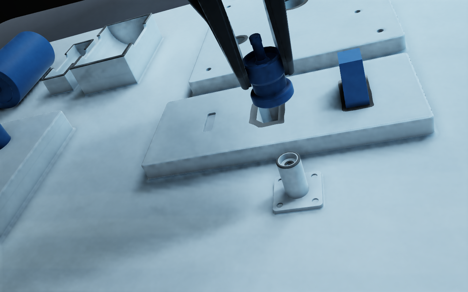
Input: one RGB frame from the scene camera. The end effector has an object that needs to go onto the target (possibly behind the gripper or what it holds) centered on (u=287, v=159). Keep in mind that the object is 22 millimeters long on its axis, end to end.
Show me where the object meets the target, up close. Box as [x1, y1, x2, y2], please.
[160, 30, 350, 220]
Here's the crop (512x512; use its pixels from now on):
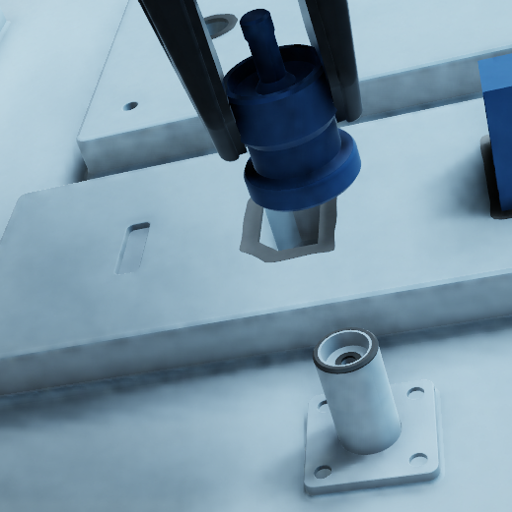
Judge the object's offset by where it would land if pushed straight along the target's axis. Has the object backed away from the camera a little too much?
Yes
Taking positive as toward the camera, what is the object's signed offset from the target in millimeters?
-6.1 mm
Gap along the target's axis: 21.4 mm
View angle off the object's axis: 59°
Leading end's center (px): (305, 179)
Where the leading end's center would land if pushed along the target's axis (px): (346, 316)
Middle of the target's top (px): (344, 347)
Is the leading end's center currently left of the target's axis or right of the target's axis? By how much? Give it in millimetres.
Right, 1.3 mm
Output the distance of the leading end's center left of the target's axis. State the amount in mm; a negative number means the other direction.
-1.3
